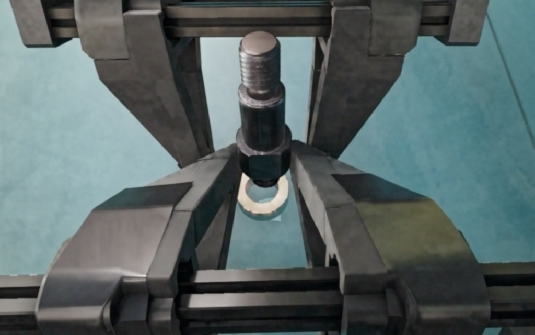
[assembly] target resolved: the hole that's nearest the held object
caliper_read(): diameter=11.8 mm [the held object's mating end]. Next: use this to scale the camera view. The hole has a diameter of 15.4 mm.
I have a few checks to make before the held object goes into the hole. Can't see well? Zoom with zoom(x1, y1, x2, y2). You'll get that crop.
zoom(170, 80, 340, 250)
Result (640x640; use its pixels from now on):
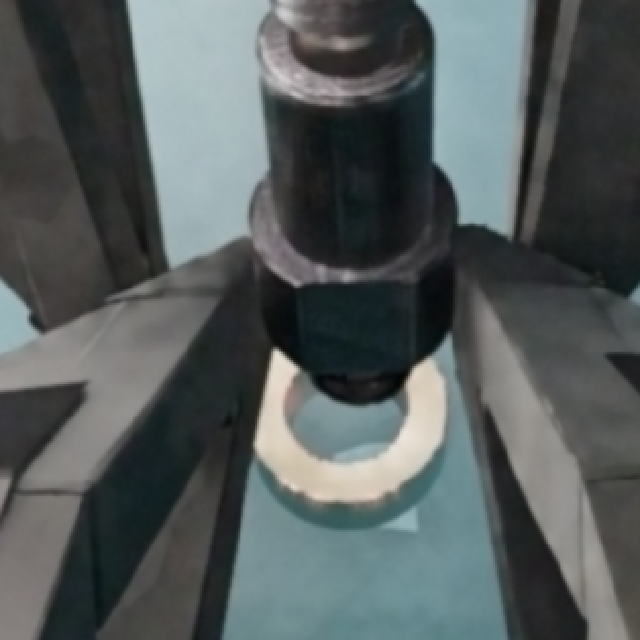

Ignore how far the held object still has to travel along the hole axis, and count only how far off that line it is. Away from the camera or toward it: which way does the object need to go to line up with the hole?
away

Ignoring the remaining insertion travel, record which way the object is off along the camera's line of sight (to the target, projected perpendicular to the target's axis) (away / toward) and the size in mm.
Toward, 5.5 mm

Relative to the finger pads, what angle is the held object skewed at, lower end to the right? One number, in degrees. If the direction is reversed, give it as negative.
0

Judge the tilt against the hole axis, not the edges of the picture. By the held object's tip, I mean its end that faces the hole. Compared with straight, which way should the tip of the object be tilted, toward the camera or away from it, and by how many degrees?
Away from the camera, 8°

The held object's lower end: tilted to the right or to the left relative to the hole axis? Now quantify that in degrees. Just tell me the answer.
1 degree left

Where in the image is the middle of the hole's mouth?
(346, 406)

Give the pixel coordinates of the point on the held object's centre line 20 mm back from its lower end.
(353, 252)

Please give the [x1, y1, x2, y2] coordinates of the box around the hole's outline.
[283, 349, 408, 464]

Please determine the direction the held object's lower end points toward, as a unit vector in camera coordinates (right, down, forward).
[0.02, 0.58, 0.81]

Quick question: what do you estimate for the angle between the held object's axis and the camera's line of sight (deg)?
34

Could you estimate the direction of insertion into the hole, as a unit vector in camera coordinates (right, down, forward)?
[0.03, 0.46, 0.89]

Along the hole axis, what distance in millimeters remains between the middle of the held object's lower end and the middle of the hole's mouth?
21.7 mm

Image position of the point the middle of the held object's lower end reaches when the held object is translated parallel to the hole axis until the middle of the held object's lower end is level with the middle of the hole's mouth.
(366, 445)

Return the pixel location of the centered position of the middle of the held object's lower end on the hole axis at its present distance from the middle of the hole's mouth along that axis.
(337, 324)
